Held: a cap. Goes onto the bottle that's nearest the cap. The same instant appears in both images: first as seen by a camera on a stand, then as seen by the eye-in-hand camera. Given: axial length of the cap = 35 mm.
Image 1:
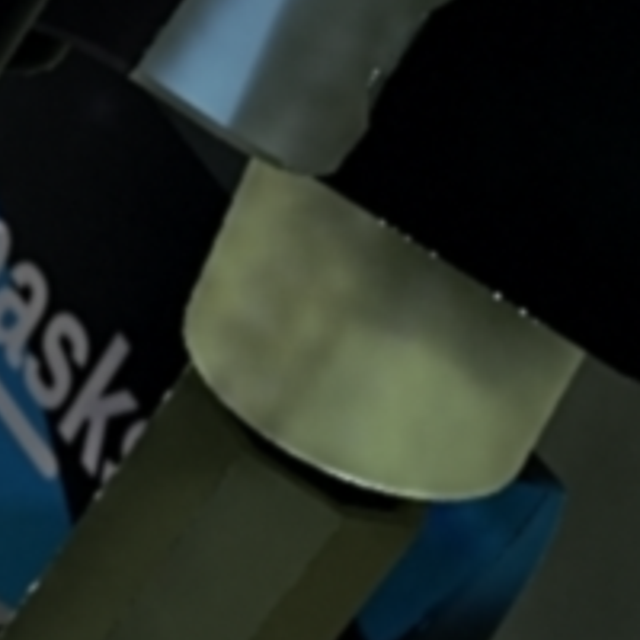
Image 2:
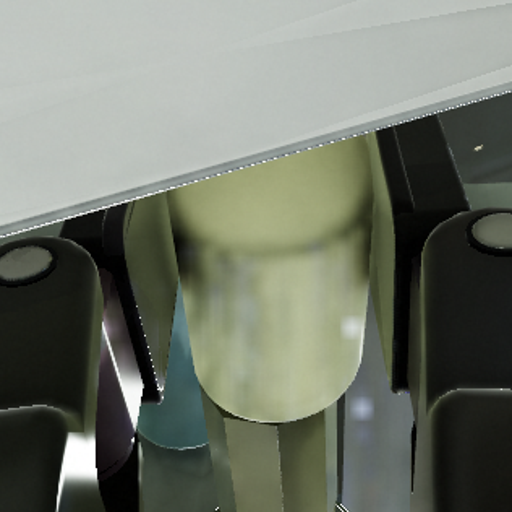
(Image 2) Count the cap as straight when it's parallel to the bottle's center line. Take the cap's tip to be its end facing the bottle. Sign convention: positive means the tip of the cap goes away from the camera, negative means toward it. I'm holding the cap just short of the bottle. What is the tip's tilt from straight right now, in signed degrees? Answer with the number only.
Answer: 11.1
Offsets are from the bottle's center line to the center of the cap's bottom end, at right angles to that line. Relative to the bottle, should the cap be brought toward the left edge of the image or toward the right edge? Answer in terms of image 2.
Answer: It should be brought toward the left edge.
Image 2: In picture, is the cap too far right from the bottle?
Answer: Yes
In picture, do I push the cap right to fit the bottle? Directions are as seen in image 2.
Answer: No
